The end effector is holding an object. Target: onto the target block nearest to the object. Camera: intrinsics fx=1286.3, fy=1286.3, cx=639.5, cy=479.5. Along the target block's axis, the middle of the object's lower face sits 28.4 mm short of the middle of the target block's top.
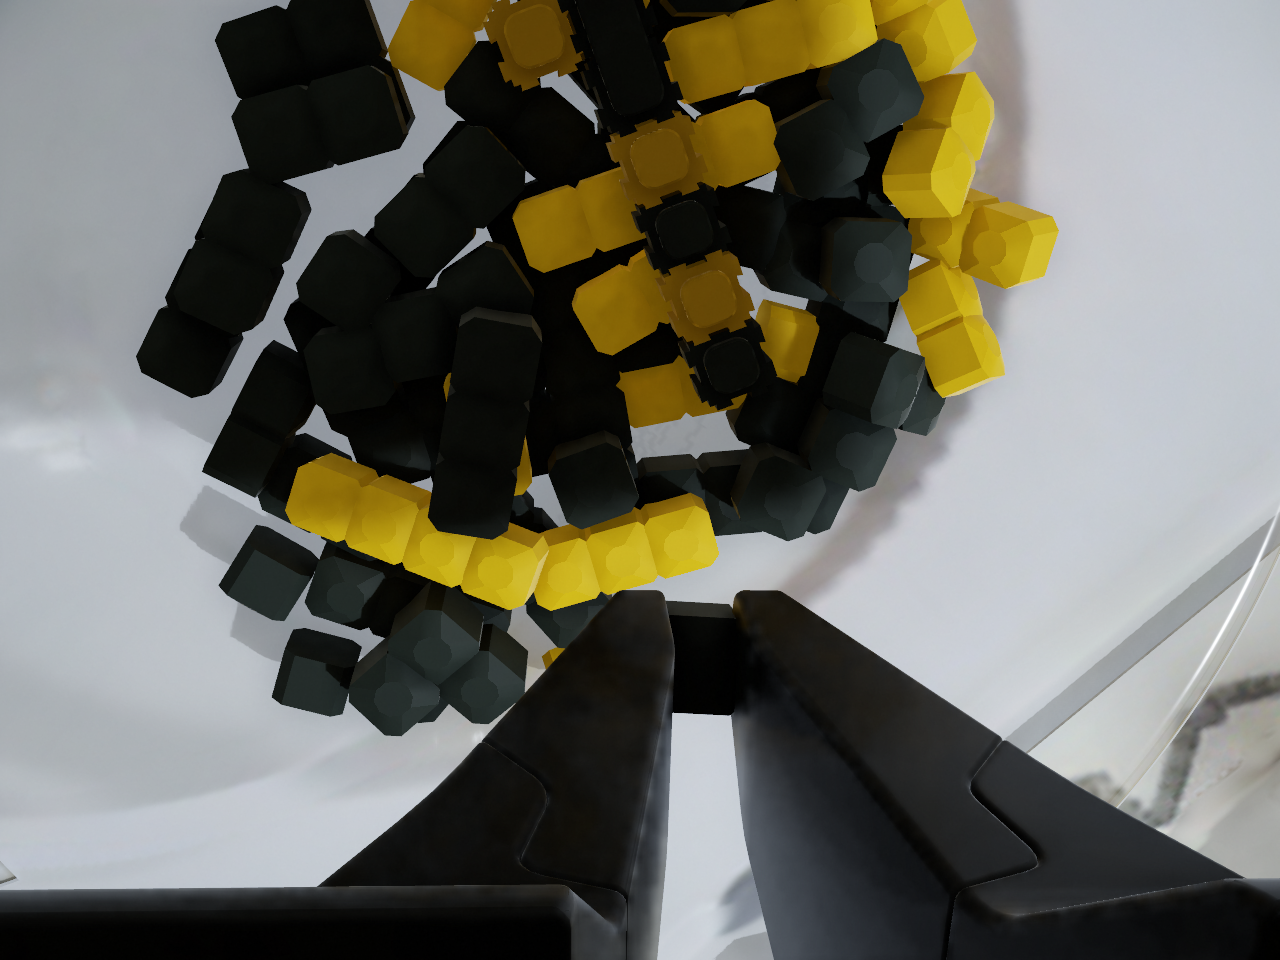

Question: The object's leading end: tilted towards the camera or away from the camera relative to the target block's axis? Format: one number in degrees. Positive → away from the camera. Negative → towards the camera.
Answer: +11

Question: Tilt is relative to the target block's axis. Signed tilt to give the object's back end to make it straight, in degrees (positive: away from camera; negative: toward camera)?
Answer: +11°

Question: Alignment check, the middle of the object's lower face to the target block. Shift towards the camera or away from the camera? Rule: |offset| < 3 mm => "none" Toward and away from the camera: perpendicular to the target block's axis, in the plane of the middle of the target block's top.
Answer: none
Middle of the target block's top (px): [624, 561]
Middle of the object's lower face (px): [693, 648]
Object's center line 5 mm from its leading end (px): [698, 661]
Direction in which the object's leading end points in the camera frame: [-0.05, -0.10, 0.99]
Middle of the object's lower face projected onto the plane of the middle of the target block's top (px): [661, 546]
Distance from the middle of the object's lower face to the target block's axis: 4 mm
